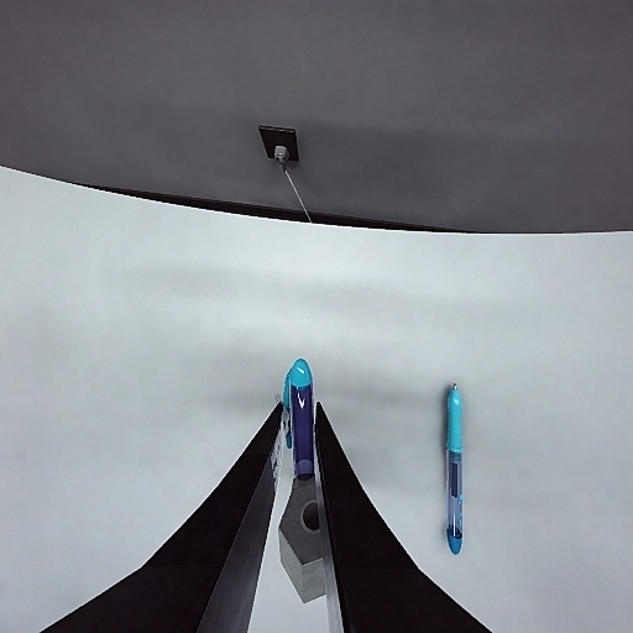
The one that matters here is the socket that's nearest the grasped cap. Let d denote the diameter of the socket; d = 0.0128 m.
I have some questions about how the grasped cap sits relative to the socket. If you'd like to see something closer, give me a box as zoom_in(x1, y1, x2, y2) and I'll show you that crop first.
zoom_in(220, 390, 380, 550)
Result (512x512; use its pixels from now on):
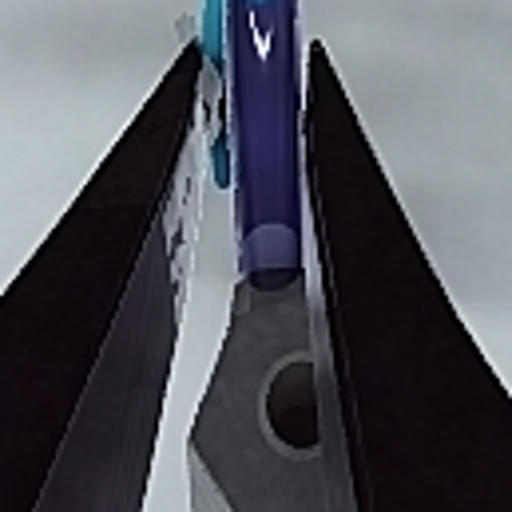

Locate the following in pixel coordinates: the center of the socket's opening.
(302, 401)

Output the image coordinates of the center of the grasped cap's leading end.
(271, 254)

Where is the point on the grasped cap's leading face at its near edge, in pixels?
(271, 292)

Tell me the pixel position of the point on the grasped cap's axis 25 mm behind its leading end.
(267, 139)

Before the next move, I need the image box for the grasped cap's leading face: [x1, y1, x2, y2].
[236, 219, 306, 292]

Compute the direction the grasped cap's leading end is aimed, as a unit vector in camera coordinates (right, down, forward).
[0.01, 0.96, 0.28]

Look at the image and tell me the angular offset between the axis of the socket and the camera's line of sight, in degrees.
31.9°

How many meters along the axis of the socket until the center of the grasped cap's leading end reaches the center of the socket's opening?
0.0309 m

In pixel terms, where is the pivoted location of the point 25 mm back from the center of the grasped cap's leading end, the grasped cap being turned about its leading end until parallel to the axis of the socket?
(267, 129)

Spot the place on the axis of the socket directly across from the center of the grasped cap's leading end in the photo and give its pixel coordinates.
(299, 262)

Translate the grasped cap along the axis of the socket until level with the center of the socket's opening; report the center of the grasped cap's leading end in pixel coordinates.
(276, 391)

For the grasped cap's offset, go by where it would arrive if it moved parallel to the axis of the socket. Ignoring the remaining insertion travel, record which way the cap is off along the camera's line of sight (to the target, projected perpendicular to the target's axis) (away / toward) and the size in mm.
Away, 1.8 mm

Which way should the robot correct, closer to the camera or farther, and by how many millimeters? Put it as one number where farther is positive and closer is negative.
-1.8 mm

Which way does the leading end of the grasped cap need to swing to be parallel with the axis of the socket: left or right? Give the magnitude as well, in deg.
0.0°

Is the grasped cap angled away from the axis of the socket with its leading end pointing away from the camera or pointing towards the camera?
away

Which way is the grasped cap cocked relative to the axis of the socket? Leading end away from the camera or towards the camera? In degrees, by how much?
away, 4.2°

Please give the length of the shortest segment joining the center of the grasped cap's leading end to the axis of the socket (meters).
0.0050 m
